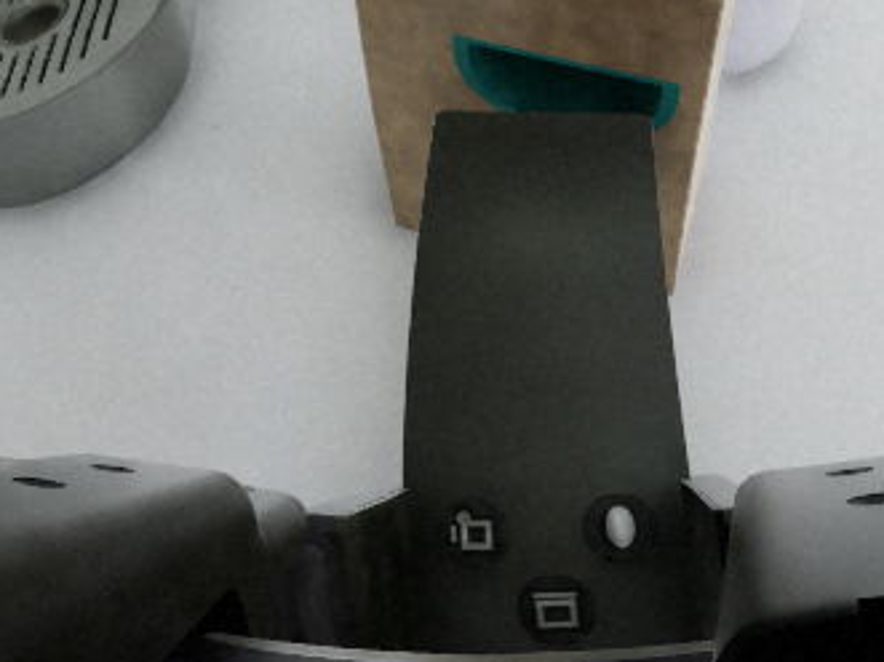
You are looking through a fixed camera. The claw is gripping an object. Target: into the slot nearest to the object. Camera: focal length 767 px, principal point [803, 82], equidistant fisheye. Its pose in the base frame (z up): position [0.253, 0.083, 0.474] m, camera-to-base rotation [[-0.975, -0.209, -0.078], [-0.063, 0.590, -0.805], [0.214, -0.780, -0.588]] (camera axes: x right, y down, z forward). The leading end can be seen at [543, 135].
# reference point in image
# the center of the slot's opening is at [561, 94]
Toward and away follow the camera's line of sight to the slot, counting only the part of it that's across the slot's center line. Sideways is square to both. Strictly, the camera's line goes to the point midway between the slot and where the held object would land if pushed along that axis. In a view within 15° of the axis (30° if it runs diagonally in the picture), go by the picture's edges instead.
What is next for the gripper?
Swing the object's tail end 18 degrees left and 3 degrees closer to the camera, pivoting on its leading end. Shift the object 0.7 mm farther from the camera. Then push it straight in.
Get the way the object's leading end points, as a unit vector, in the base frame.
[0.28, -0.95, 0.14]
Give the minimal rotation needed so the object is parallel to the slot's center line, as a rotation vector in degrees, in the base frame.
[8, 0, -16]
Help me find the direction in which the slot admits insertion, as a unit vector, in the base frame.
[0.00, -1.00, 0.00]
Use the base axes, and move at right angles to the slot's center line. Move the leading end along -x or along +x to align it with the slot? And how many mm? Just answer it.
0.7 mm +x
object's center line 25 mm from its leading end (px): [541, 258]
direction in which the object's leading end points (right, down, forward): [-0.18, -0.73, 0.66]
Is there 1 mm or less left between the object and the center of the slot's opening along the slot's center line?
no
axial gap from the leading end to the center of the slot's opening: 12.6 mm
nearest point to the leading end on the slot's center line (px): [540, 136]
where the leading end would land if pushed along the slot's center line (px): [564, 92]
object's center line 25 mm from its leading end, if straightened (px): [495, 239]
